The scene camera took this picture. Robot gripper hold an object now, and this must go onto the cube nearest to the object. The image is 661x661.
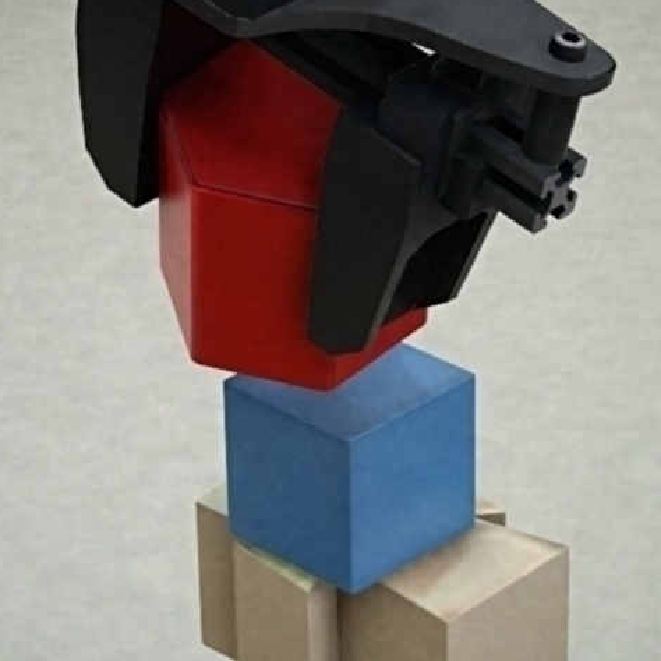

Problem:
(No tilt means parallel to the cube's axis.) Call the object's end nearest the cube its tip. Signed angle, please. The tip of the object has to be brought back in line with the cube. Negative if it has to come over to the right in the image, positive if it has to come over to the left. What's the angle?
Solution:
-2°
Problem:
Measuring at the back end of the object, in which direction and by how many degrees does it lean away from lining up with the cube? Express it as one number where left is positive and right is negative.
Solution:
-2°
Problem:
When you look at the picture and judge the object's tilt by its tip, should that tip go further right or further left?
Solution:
The tip should go further right.
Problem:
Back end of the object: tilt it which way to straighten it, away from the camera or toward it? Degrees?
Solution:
Away from the camera, 19°
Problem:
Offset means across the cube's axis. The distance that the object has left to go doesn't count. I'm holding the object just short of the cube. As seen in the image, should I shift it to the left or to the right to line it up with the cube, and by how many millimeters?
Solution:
To the right, 8.9 mm
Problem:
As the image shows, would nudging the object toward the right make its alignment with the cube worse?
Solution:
No
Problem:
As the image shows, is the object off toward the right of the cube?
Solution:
No
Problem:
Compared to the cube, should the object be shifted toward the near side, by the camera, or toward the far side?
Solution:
Toward the far side, 2.2 mm.
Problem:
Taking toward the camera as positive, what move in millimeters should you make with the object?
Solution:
-2.2 mm
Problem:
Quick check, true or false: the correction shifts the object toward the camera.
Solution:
False
